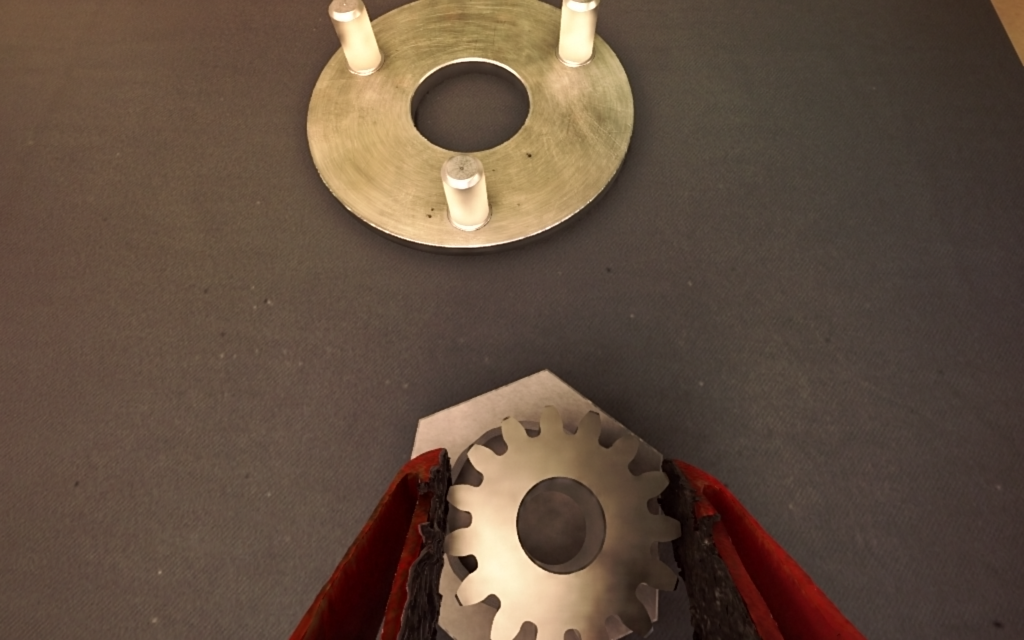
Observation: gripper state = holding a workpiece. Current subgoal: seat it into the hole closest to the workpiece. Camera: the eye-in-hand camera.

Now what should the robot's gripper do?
Swing the workpiece's back end 4° toward the bottom of the picture, pivoting on its leading end. Move the workpiece 4.9 mm to the left and 2.8 mm toward the top of the picture. Then push it straight in.
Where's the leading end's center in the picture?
(552, 527)
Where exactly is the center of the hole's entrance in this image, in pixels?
(529, 512)
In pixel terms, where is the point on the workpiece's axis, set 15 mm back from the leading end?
(556, 525)
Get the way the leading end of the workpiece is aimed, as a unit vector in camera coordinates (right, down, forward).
[0.02, 0.42, 0.91]
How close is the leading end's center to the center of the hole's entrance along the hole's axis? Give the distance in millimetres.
Hard to tell from nearly end-on: about 0 to 11 mm. A look from the side would settle it.
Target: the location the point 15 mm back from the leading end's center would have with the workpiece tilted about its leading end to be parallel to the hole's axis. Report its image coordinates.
(556, 531)
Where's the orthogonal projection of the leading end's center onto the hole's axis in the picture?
(530, 513)
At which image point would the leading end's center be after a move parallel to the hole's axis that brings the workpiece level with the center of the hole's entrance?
(550, 525)
